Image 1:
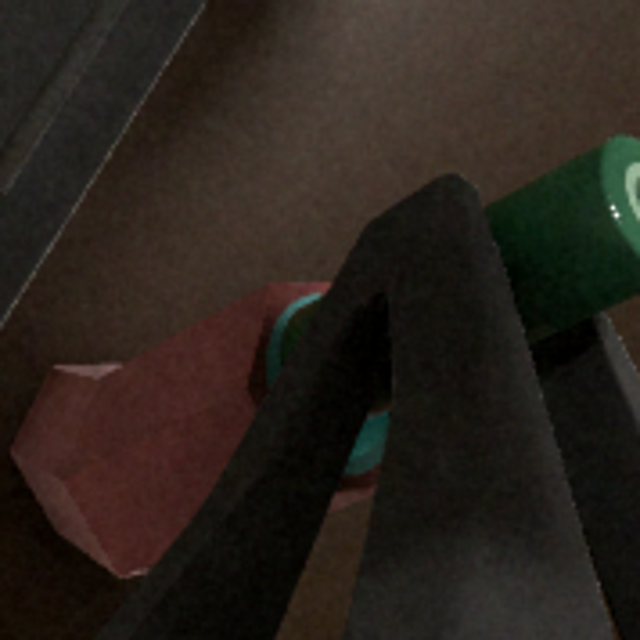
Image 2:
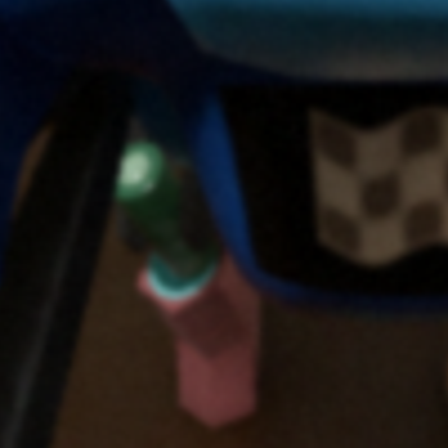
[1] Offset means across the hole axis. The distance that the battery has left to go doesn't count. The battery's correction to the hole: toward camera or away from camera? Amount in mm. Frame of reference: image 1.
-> Away from camera, 3 mm.

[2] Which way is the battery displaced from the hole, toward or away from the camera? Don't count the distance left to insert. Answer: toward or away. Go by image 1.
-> toward

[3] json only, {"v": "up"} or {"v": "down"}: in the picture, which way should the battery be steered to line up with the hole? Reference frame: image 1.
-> {"v": "down"}

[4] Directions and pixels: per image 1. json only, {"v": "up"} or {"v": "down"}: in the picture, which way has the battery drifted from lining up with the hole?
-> {"v": "up"}

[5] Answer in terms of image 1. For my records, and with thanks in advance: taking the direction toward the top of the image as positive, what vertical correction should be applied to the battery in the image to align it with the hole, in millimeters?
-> -2 mm
